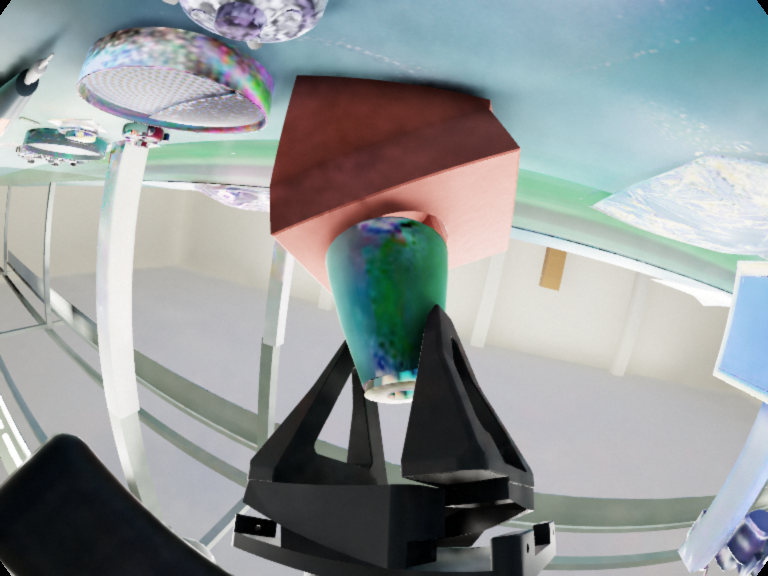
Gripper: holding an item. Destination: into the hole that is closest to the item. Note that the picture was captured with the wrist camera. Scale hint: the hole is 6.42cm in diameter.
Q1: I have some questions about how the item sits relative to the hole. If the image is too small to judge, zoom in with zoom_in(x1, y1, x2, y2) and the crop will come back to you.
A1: zoom_in(210, 150, 510, 450)
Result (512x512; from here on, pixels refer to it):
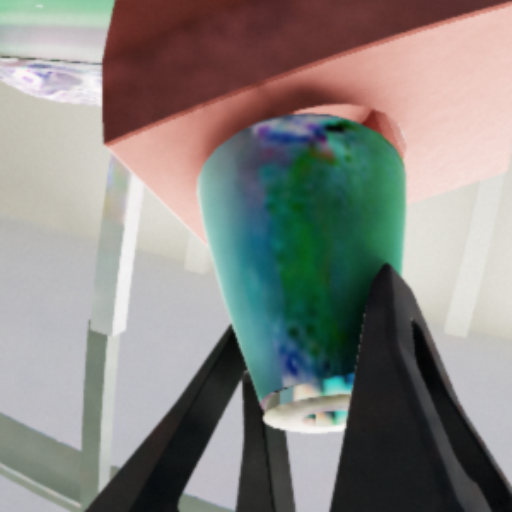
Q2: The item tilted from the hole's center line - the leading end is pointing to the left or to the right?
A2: Right
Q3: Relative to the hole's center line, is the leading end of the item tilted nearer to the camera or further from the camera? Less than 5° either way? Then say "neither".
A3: Further
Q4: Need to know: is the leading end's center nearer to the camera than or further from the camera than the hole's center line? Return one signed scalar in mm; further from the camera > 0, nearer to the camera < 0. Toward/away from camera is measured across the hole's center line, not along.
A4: -9.2
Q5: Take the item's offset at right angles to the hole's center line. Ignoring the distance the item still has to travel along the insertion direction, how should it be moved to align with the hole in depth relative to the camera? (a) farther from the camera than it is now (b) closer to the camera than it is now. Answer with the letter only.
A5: a
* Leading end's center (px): (301, 181)
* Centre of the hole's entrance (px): (312, 171)
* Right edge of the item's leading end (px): (397, 164)
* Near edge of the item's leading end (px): (281, 111)
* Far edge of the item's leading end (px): (315, 235)
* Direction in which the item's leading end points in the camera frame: [-0.07, -0.82, 0.57]
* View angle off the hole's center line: 57°
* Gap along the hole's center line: 8.3 mm
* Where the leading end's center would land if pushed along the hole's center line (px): (294, 159)
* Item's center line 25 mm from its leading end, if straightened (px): (321, 254)
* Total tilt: 12°
